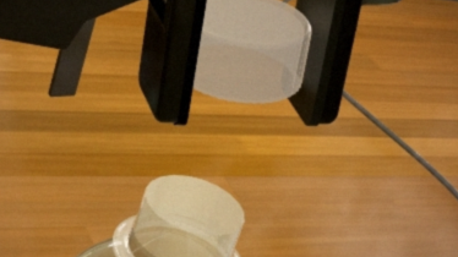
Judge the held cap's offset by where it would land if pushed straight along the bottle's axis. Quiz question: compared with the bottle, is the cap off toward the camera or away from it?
Away from it

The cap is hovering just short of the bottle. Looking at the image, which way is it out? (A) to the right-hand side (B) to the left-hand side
B

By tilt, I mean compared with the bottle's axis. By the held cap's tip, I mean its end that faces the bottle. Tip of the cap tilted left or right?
Right

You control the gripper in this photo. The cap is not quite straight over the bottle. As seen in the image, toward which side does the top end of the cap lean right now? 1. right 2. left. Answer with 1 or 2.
2
